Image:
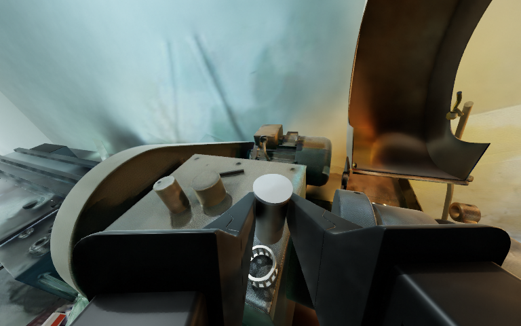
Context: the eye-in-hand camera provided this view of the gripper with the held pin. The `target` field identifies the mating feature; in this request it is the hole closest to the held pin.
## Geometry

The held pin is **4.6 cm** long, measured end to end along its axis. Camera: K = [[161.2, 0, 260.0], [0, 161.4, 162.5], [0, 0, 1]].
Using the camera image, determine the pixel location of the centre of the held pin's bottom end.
(268, 231)
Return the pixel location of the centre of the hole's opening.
(259, 261)
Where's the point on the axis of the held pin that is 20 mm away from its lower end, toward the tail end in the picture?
(270, 214)
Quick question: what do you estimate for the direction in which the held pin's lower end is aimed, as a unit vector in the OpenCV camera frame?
[-0.02, 0.79, 0.61]
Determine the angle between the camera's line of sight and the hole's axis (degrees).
24 degrees
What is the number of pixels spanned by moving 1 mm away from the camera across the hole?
1.5
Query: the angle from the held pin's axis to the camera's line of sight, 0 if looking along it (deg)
29 degrees
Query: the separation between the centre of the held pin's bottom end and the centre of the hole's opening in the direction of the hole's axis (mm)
17.8 mm
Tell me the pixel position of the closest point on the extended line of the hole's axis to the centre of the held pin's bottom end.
(254, 249)
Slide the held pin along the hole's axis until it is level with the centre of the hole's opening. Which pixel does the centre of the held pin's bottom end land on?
(271, 243)
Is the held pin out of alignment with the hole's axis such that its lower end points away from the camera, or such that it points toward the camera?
away
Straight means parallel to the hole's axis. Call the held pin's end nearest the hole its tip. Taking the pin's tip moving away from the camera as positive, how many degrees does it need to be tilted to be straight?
-4°
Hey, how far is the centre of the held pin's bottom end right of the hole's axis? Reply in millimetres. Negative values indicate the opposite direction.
12.6
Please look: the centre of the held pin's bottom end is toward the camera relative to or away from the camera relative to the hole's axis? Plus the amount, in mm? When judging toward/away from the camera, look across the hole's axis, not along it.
away, 9.5 mm
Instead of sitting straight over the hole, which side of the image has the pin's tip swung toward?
Left
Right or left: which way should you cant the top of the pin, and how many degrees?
Left, 9 degrees
